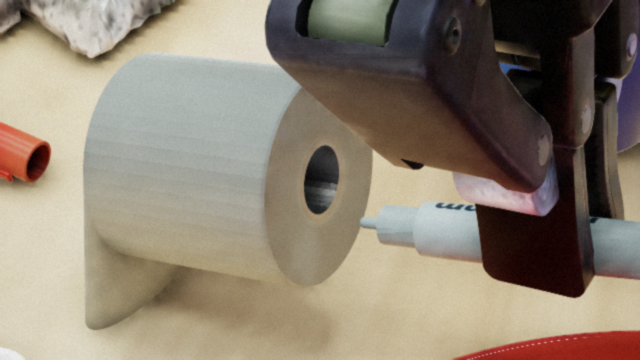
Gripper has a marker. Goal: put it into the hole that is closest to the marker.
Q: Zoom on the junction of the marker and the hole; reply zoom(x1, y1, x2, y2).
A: zoom(280, 50, 590, 360)
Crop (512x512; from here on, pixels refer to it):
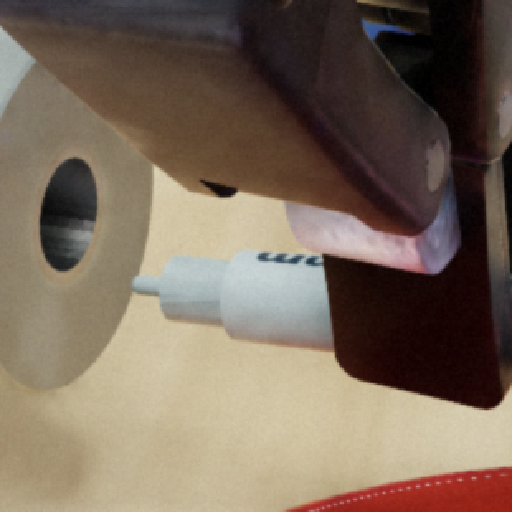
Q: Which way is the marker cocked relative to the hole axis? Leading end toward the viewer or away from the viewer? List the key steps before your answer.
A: Leading end at (132, 284)
20 mm back along its center line: (265, 297)
If it were straight, that would be at (269, 306)
The difference has a component of 4.1 px toward the viewer
At about 3.21 px/mm, that's 4.1 / 3.21 = 1.3 mm
Its tail end leans asin(1.3 / 20) = 4° that way, so its leading end points away from the viewer
Answer: Away
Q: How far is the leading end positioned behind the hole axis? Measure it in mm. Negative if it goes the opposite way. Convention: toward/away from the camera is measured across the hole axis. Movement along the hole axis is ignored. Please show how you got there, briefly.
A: Leading end at (132, 284), hole at (69, 214)
Gap along the axis ≈ 13.2 mm
Pushed straight in, it lands at (47, 270)
Its miss has a component of 13.2 px toward the viewer
Scale that way ≈ 3.59 px/mm
Offset = 13.2 / 3.59 = 3.7 mm
Answer: -3.7
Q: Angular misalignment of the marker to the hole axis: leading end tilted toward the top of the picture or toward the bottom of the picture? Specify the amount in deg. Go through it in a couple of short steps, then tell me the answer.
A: Leading end at (132, 284)
20 mm back along its center line: (265, 297)
If it were straight, that would be at (269, 306)
The difference has a component of 7.5 px toward the top of the picture
At about 7.79 px/mm, that's 7.5 / 7.79 = 1.0 mm
Its tail end leans asin(1.0 / 20) = 3° that way, so its leading end points toward the bottom of the picture
Answer: Down, 3°
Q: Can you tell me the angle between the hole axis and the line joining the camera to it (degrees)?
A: 61°
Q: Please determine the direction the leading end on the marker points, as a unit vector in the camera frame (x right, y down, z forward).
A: [-0.84, -0.07, 0.54]
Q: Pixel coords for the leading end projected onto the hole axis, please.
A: (154, 227)
